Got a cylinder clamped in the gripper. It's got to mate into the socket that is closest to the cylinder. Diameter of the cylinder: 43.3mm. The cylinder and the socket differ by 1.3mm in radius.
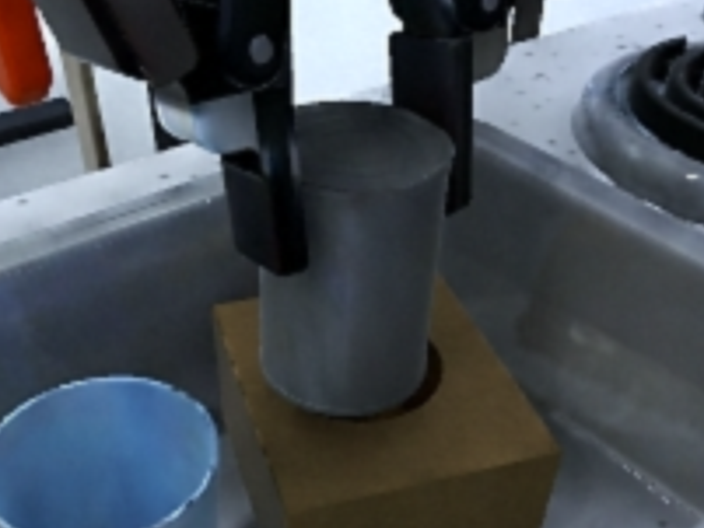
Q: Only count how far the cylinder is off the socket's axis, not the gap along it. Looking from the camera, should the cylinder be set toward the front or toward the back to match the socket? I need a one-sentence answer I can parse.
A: It should be set toward the back.
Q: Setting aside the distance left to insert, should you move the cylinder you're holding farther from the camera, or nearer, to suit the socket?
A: Farther
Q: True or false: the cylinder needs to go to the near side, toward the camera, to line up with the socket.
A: False
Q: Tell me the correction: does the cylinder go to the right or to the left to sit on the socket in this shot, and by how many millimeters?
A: To the right, 4.1 millimeters
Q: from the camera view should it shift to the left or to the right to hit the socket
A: to the right
